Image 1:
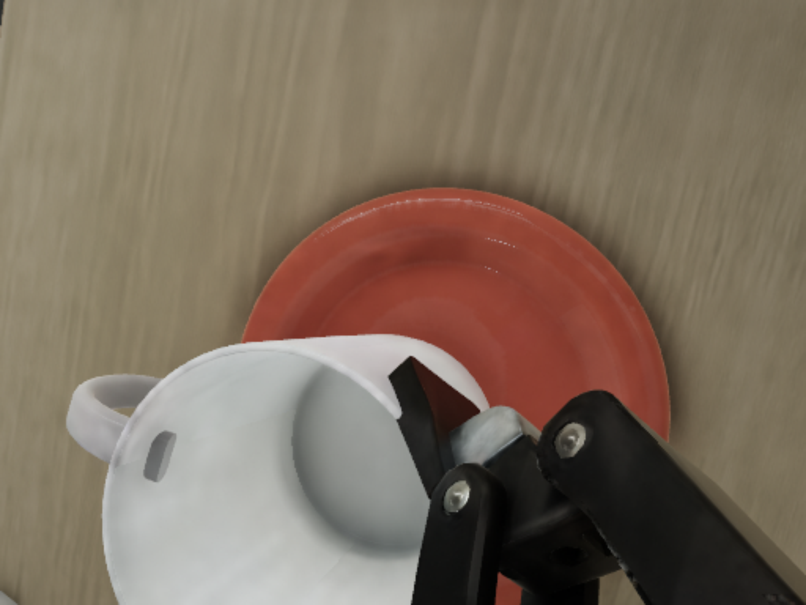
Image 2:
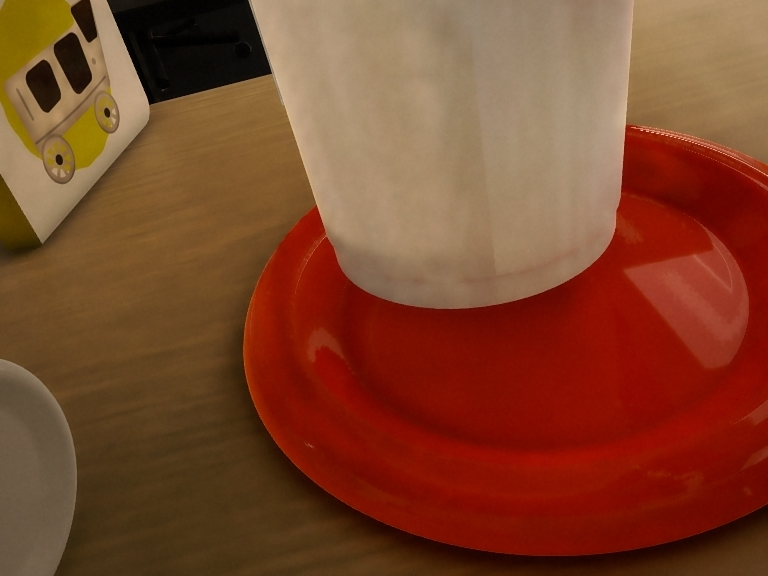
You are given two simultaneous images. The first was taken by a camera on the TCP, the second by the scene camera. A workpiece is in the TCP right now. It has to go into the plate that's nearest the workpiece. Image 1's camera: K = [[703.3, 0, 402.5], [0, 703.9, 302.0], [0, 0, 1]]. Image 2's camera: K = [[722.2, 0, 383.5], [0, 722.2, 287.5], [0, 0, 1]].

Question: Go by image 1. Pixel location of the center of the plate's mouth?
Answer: (435, 413)
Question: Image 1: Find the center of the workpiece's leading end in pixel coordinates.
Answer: (392, 441)
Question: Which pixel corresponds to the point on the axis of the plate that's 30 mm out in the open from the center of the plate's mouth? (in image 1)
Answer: (418, 437)
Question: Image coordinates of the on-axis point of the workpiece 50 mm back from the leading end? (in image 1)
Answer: (333, 487)
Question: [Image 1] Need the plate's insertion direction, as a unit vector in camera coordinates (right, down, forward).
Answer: [0.20, -0.06, 0.98]
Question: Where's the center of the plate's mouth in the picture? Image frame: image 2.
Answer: (530, 259)
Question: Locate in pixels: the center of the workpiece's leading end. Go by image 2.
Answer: (471, 227)
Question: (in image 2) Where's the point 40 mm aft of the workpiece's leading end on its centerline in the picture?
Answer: (450, 57)
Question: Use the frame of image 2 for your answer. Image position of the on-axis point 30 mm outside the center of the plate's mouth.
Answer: (521, 141)
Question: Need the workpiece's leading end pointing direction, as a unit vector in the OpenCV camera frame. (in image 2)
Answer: [0.18, 0.81, 0.56]
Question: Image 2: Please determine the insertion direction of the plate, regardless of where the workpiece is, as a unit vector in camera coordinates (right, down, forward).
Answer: [0.18, 0.76, 0.62]
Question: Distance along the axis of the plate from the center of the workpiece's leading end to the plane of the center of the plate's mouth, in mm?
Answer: 5 mm
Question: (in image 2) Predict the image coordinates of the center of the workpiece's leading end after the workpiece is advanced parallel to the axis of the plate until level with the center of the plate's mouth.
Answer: (473, 245)
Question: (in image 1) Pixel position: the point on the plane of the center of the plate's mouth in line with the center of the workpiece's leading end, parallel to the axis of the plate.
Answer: (396, 436)
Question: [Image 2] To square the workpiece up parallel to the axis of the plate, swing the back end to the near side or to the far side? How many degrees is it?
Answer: Near side, 4°
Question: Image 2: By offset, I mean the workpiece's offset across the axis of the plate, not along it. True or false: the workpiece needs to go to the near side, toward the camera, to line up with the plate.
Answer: True
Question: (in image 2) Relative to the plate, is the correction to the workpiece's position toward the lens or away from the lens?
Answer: Toward the lens
